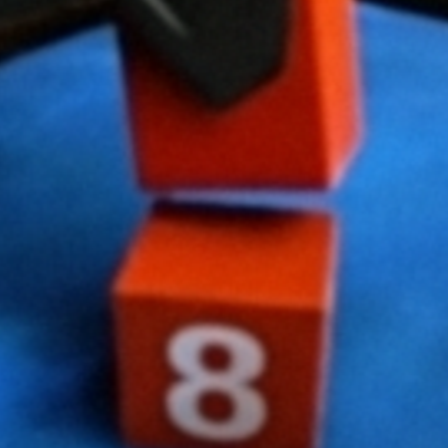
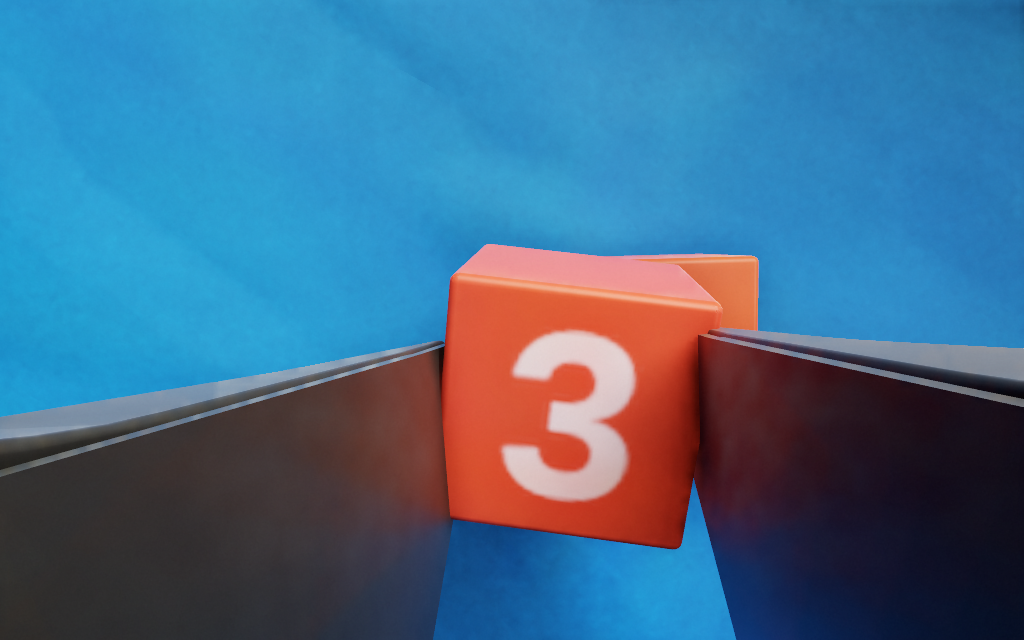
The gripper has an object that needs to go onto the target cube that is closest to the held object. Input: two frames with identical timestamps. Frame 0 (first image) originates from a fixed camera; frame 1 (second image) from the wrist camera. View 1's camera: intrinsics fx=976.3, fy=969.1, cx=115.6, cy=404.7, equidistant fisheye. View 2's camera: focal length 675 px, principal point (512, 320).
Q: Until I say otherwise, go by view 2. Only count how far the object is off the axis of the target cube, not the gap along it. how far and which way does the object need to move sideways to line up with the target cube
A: 17.1 mm right
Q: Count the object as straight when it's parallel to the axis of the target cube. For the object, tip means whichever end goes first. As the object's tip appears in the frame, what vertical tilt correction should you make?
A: Tip tilted down
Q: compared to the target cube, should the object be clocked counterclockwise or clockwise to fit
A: counterclockwise
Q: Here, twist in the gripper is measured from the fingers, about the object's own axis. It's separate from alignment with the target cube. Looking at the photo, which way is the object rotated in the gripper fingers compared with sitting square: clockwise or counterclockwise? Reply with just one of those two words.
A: clockwise
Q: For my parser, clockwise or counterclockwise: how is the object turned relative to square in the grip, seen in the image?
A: clockwise
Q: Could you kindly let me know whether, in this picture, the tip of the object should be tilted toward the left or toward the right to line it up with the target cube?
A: The tip should be tilted toward the left.
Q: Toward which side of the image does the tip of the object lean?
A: Right
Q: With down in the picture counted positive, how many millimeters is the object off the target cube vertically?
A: -1.1 mm
